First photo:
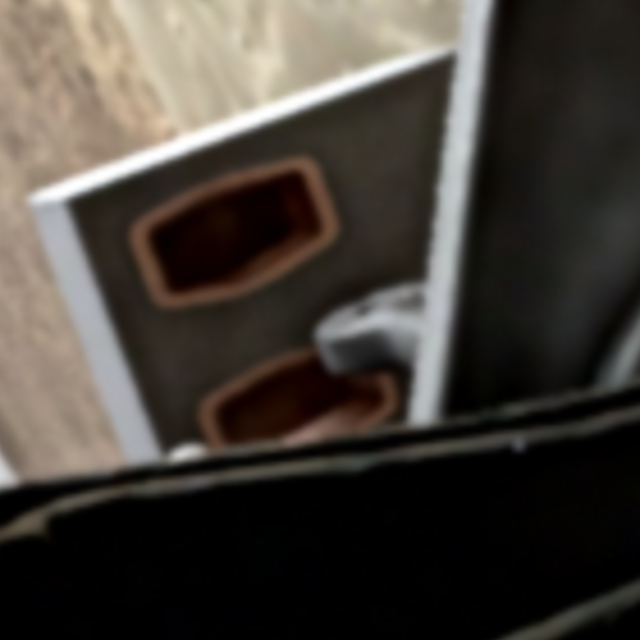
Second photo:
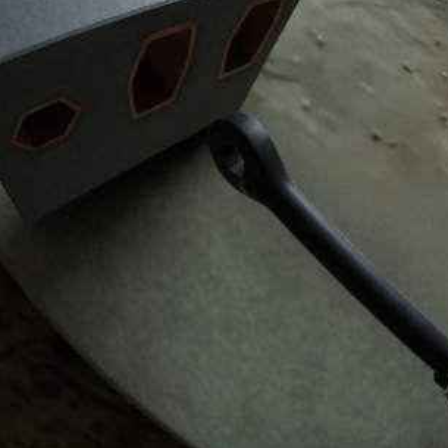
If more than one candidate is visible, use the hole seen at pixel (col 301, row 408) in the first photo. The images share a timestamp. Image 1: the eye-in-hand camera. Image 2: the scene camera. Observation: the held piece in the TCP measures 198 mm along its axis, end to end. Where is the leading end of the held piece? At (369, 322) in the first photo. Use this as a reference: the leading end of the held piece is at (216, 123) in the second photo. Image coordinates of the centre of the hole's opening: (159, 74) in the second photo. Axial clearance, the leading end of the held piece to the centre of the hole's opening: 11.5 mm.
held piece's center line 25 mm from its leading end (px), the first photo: (433, 332)
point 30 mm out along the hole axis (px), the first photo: (381, 431)
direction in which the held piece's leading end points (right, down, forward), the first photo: [-0.38, 0.03, 0.92]
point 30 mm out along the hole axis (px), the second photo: (250, 194)
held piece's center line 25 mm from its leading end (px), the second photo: (291, 207)
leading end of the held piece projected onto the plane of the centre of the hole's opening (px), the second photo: (188, 85)
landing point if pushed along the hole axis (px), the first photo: (339, 318)
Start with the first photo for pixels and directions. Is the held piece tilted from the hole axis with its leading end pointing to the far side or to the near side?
far side
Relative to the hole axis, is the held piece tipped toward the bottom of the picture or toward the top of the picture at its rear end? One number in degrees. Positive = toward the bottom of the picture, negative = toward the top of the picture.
+1
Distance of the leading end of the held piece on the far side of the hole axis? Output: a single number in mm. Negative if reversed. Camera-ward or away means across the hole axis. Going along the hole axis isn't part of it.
+2.8
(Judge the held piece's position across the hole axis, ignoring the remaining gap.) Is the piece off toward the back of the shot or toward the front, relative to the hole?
Toward the back
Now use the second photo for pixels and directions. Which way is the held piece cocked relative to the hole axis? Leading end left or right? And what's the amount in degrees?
left, 2°
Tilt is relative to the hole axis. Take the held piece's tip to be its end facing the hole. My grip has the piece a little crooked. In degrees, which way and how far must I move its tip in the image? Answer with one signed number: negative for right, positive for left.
-2°
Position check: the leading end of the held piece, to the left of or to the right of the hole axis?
right
